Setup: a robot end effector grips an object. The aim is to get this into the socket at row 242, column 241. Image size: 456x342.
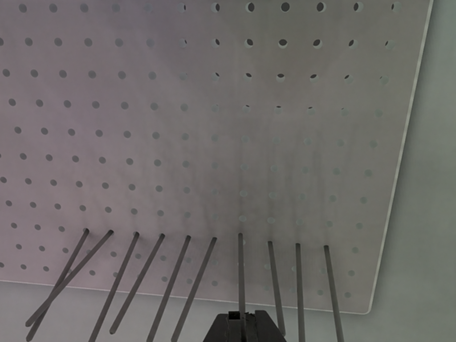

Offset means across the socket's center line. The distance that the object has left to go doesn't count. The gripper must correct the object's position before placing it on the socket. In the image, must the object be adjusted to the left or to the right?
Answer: To the right

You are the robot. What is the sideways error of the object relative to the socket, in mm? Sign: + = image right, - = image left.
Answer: -1 mm

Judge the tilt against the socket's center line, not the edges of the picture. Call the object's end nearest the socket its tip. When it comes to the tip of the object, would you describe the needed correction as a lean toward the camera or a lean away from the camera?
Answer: Toward

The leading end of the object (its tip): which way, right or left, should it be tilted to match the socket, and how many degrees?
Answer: Right, 6°

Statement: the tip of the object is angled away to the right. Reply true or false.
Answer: false

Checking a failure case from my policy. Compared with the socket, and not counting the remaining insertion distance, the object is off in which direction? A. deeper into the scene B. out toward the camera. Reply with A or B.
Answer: B

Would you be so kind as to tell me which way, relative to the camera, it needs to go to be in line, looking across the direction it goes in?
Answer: Away from the camera

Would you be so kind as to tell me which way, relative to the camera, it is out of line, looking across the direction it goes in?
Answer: Toward the camera
